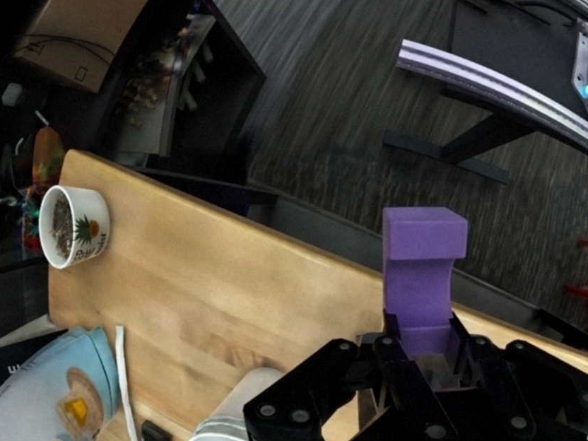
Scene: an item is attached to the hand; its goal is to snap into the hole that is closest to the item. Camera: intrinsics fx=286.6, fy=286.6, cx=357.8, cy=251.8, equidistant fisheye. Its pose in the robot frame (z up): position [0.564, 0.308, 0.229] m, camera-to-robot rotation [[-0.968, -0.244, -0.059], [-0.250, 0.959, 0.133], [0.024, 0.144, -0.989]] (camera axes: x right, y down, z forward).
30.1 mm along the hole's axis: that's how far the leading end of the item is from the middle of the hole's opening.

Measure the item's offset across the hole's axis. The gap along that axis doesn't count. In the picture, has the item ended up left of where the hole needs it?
No

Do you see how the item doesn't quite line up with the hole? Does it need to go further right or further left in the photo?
It needs to go further left.

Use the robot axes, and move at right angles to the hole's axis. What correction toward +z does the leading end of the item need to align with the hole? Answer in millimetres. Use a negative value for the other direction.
14

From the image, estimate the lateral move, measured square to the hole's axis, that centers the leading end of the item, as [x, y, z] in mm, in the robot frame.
[4.1, 1.1, 13.5]

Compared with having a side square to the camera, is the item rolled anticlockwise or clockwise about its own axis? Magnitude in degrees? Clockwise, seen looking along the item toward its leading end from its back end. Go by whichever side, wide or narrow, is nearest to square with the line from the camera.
12 degrees anticlockwise

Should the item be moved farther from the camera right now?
No

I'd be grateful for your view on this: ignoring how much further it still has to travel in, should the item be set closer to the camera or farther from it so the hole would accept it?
closer

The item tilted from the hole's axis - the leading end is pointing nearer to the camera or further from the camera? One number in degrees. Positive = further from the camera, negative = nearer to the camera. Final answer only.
10

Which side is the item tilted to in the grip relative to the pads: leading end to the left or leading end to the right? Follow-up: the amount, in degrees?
4 degrees right

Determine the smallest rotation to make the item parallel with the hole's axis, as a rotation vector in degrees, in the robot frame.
[9, 3, -1]

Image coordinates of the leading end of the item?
(415, 336)

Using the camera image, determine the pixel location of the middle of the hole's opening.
(409, 389)

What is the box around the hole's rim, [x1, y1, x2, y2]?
[375, 370, 450, 412]

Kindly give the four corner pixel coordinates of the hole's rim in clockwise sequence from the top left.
(375, 373), (432, 370), (450, 405), (380, 412)

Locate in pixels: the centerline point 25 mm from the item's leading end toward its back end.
(417, 300)

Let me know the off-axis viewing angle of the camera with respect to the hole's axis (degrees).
54

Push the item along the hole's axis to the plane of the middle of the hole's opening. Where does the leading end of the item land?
(412, 377)

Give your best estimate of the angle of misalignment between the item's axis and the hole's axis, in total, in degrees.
10

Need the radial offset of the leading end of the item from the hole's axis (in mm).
14
